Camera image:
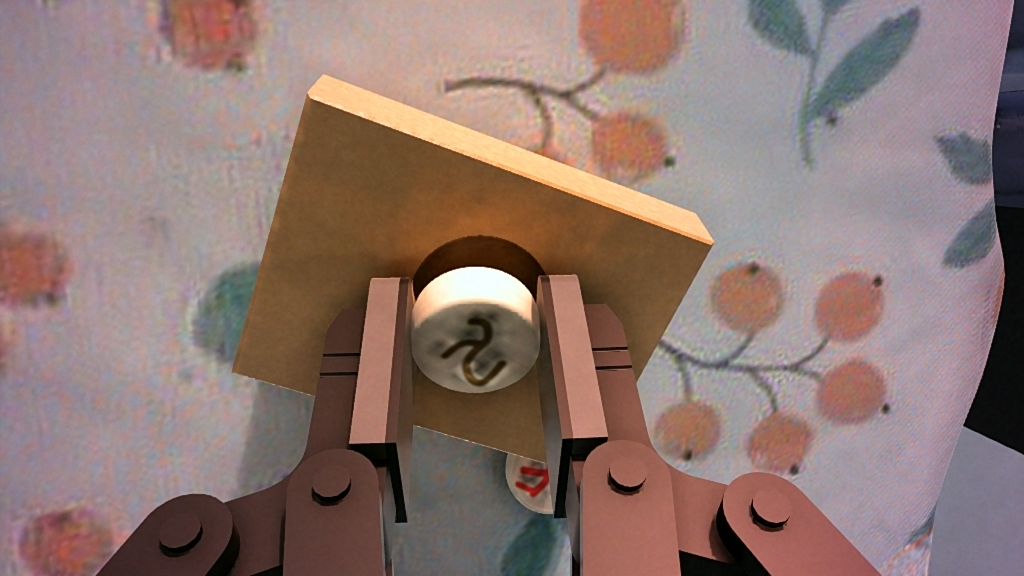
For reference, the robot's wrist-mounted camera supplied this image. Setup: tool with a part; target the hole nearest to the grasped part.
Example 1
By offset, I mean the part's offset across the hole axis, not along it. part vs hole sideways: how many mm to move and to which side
1 mm, right
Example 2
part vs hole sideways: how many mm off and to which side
1 mm, left
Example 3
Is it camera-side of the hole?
No.
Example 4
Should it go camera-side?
Yes.
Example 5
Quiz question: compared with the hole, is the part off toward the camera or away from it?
Away from it
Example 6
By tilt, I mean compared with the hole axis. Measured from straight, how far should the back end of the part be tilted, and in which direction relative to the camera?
10°, toward the camera
